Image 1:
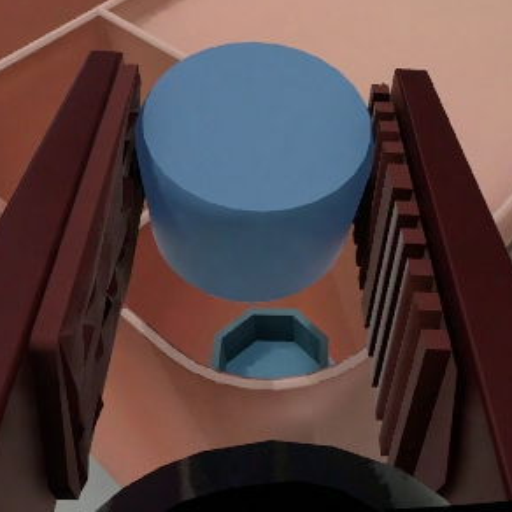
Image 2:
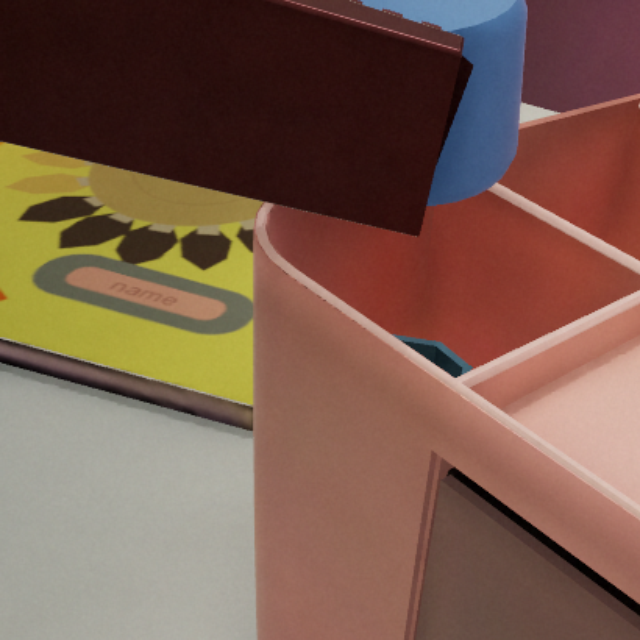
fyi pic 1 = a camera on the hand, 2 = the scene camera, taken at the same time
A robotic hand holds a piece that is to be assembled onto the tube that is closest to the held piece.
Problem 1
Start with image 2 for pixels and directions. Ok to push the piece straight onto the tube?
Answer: No. Swing the piece's upper end 7° right and 7° away from the camera, pivoting on its bottom. Then slide it straight on.
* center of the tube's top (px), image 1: [269, 356]
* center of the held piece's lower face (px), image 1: [249, 224]
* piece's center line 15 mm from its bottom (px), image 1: [254, 152]
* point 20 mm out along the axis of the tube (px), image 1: [260, 281]
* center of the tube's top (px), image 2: [404, 371]
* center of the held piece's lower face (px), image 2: [416, 155]
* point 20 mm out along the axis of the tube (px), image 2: [413, 251]
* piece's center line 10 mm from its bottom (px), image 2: [410, 80]
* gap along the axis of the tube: 33.3 mm
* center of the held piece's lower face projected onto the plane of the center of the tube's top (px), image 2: [401, 369]
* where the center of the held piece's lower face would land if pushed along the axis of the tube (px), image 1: [265, 359]
